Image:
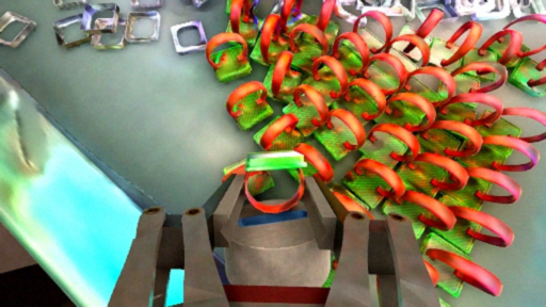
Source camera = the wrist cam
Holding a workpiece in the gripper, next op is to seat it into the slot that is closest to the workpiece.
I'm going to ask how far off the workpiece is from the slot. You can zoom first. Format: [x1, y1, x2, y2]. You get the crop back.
[200, 130, 330, 260]
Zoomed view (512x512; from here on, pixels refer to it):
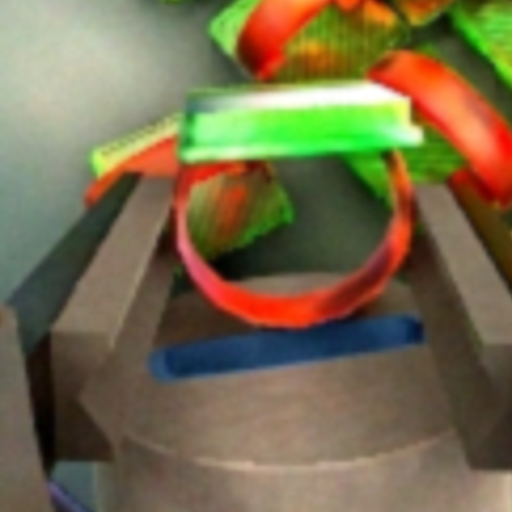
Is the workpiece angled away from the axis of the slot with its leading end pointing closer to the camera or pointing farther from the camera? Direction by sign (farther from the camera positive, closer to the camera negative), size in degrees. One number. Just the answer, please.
1
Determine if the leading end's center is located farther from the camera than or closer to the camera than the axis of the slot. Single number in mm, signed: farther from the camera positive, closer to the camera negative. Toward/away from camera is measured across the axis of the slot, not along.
6.3
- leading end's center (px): (298, 320)
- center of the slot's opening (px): (298, 344)
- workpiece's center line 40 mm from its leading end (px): (289, 132)
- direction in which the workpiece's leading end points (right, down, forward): [0.05, 0.99, 0.12]
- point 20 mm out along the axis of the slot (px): (294, 247)
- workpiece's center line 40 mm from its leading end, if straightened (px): (289, 131)
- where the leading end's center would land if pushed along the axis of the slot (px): (298, 330)
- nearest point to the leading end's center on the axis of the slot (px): (298, 333)
